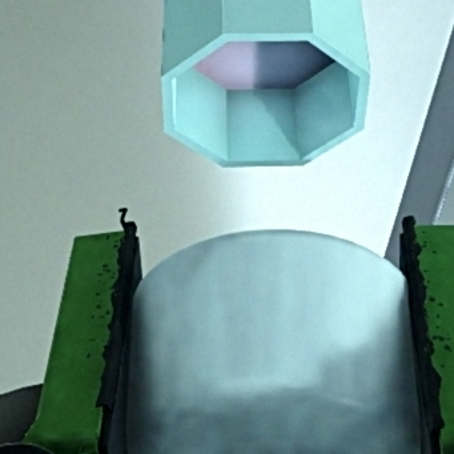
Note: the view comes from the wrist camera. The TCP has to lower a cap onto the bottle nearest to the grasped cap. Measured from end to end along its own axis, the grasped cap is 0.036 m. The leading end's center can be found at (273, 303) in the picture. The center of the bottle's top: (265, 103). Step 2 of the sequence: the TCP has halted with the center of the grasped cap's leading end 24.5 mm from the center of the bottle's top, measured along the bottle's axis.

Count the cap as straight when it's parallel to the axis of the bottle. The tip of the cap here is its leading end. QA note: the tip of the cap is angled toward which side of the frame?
Right
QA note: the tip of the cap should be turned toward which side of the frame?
Left
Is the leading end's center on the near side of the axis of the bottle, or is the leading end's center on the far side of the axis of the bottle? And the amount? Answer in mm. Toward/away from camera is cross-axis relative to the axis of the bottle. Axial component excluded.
9 mm to the far side
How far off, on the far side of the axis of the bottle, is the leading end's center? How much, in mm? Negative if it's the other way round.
9
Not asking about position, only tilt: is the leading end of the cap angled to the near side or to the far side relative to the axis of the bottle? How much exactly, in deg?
1° to the near side
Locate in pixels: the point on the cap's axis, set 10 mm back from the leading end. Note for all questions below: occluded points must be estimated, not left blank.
(274, 380)
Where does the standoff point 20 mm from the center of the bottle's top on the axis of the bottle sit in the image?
(271, 231)
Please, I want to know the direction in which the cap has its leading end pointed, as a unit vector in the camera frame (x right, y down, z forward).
[-0.01, -0.68, 0.74]
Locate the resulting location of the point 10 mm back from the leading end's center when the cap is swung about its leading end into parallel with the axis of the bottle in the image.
(277, 380)
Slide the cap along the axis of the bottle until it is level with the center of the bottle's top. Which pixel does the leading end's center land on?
(266, 145)
